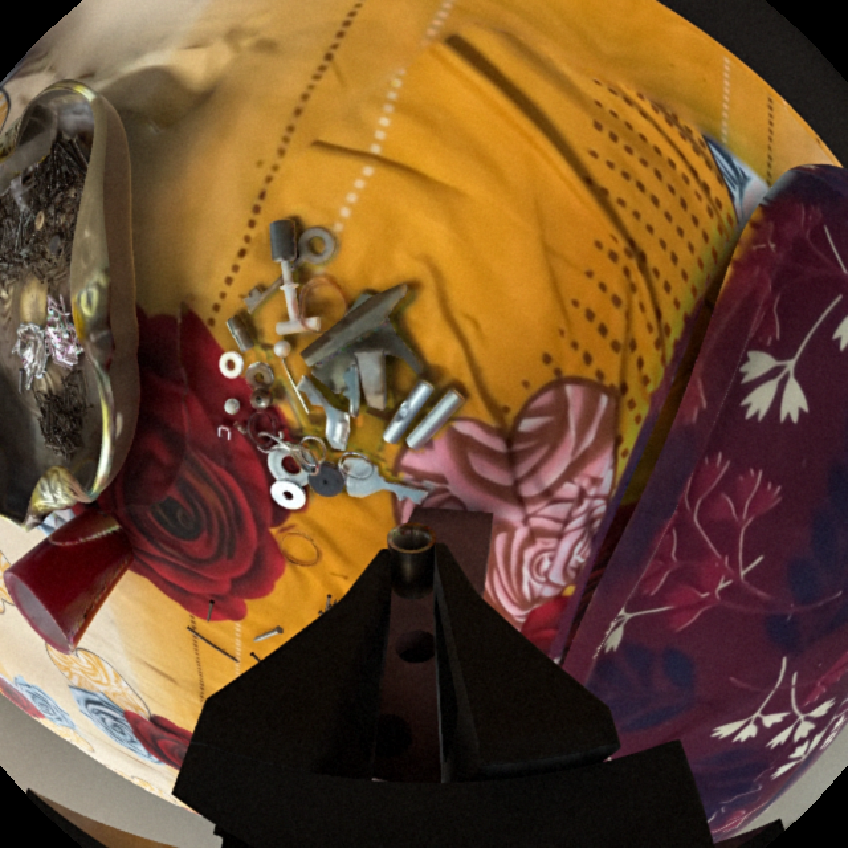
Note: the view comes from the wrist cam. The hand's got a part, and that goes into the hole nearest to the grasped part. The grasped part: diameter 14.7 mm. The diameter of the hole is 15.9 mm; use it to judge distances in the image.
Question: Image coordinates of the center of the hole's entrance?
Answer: [416, 645]

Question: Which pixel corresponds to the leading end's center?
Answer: [412, 583]

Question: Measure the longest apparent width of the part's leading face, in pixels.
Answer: 45

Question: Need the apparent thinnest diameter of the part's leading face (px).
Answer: 31

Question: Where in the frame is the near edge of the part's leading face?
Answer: [414, 599]

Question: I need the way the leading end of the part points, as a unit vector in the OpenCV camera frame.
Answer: [0.00, 0.93, 0.37]

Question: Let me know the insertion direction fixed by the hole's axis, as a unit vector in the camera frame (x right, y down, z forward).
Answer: [0.03, 0.94, 0.34]

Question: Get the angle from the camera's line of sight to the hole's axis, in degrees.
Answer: 36

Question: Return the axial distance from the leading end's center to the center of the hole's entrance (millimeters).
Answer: 29.0

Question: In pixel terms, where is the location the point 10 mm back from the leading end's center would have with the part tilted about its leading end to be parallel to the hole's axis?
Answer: [411, 560]

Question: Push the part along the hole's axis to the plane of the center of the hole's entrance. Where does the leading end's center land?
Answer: [416, 636]

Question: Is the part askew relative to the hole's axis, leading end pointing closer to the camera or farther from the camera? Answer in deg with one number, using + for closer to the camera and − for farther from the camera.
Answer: -2

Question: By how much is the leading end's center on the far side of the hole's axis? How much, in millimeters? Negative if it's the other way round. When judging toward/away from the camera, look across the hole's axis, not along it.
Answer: 4.8

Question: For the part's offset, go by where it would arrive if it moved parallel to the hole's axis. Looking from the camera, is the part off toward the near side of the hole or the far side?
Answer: Far side

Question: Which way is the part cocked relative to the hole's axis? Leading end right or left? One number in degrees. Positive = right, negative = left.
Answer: -1
